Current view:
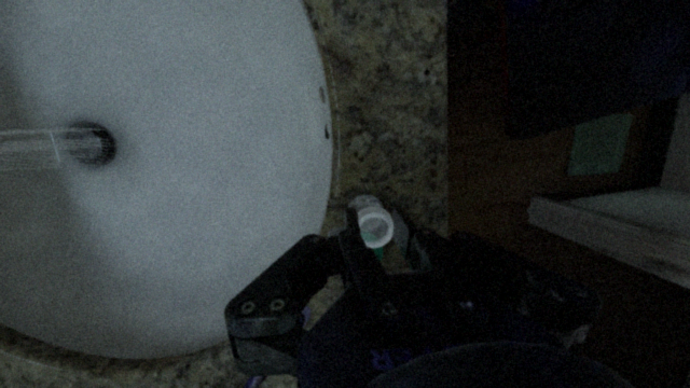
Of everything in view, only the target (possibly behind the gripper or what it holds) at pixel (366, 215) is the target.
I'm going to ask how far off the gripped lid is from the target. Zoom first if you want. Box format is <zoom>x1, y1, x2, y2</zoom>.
<zoom>320, 160, 430, 270</zoom>
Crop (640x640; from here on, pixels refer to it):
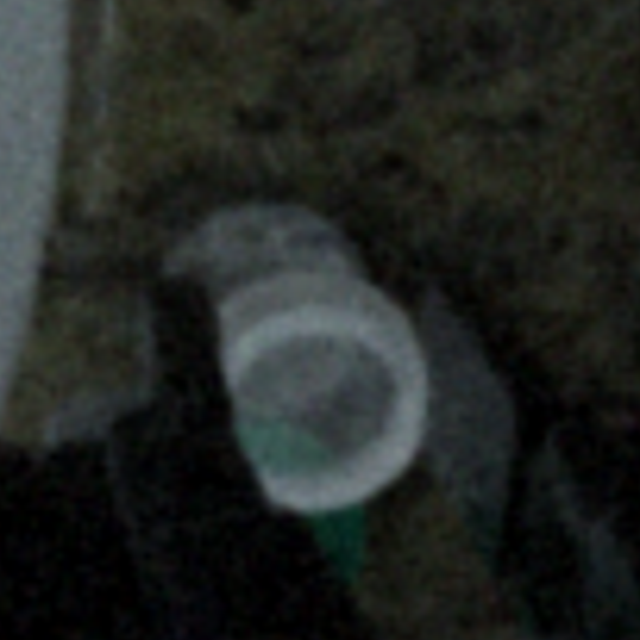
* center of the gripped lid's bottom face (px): [302, 380]
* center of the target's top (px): [270, 325]
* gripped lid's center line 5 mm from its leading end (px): [309, 398]
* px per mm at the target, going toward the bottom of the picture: 6.9
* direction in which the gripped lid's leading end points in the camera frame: [-0.06, -0.35, 0.94]
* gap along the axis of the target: 8.7 mm
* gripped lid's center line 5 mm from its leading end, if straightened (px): [312, 394]
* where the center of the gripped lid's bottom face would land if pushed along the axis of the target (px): [287, 357]
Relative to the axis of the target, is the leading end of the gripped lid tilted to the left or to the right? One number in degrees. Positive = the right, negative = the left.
4
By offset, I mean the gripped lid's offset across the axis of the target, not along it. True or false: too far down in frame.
True
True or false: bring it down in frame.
False
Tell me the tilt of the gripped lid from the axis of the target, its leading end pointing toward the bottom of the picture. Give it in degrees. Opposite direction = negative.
-6
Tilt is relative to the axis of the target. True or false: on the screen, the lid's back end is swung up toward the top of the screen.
False
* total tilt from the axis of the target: 7 degrees
